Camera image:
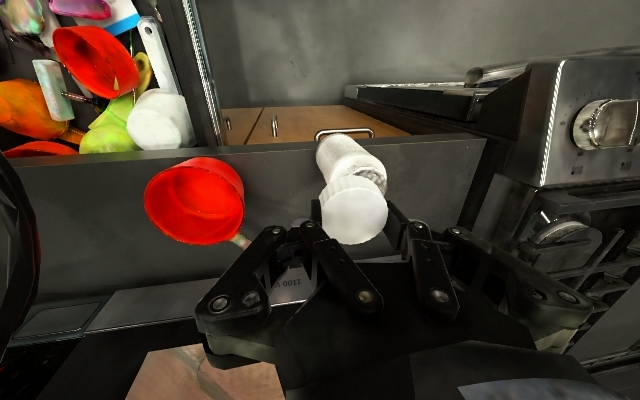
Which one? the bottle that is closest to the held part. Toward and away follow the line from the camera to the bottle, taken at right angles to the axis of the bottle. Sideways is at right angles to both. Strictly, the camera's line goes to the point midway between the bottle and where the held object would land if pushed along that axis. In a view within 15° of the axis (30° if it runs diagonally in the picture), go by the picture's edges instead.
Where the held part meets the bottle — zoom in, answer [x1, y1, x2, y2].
[280, 160, 420, 300]
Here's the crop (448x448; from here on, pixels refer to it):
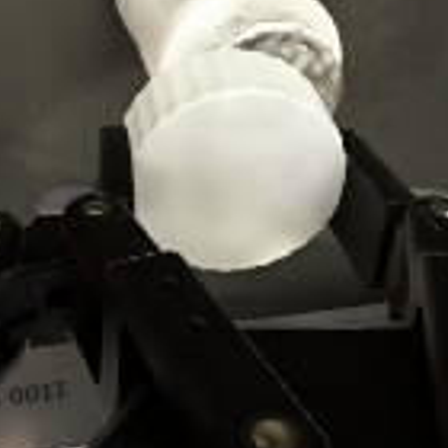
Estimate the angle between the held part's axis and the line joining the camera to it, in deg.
34°
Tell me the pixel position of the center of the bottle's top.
(268,97)
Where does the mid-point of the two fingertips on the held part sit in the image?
(222,157)
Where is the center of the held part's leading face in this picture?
(222,143)
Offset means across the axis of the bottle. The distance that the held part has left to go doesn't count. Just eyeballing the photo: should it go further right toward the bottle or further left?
It should go further right.
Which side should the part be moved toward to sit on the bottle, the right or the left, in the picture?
right
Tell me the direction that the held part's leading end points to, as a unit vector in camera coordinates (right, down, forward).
[-0.05, -0.51, 0.86]
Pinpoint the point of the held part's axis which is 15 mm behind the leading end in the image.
(233,178)
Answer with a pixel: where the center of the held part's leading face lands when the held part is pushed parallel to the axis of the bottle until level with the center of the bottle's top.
(209,120)
